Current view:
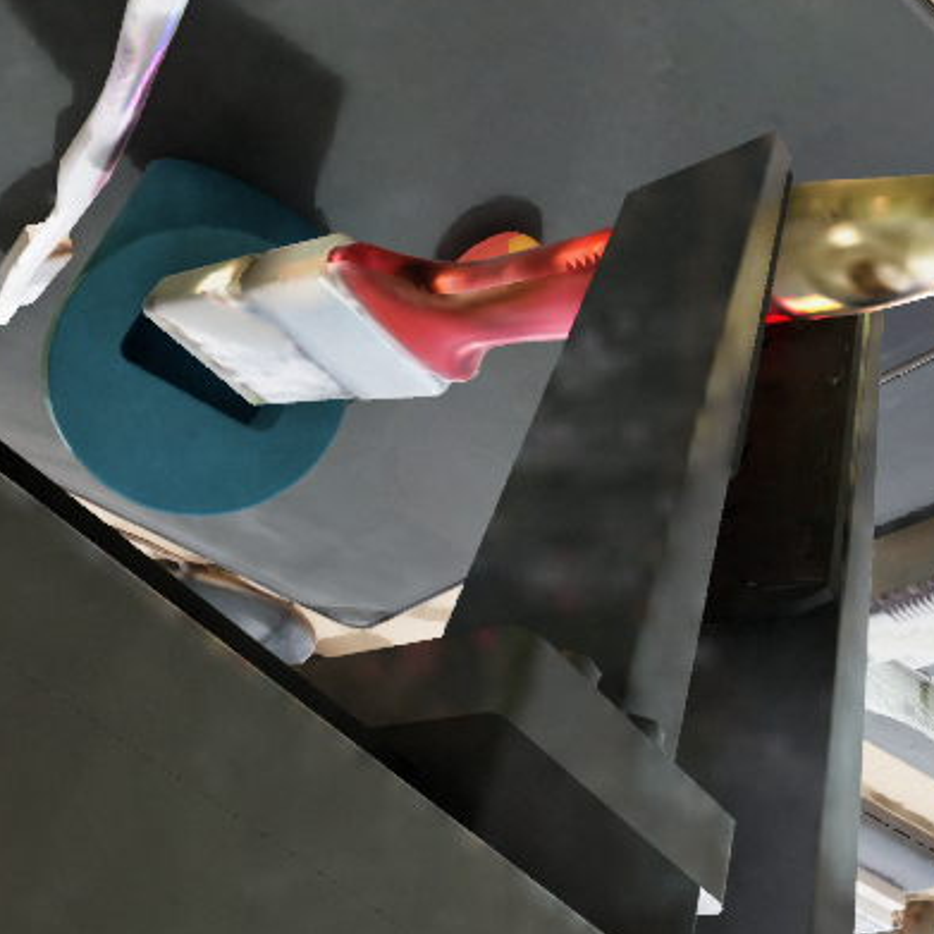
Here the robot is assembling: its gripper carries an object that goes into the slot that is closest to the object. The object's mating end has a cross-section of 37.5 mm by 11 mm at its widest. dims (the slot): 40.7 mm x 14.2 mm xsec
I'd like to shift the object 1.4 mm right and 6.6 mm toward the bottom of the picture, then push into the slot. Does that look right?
Not yet. Swing the object's tail end 17.6° left and 4.1° toward the bottom of the picture, pivoting on its leading end. Roll it 8.3° counterclockwise, as seen from its tail end. Then make that move, and slide it straight in.
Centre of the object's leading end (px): [207, 343]
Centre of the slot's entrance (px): [208, 371]
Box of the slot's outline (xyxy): [113, 301, 296, 437]
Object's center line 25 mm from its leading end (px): [261, 334]
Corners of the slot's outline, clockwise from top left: [146, 301], [296, 387], [267, 437], [113, 353]
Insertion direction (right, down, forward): [-0.46, 0.00, 0.89]
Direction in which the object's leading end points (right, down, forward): [-0.71, 0.07, 0.70]
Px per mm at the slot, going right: 4.3

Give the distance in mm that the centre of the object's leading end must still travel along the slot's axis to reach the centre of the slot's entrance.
Can't tell exactly from nearly end-on: about 2 to 32 mm. A side view would help.
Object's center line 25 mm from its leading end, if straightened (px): [227, 342]
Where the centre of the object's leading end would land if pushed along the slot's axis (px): [202, 343]
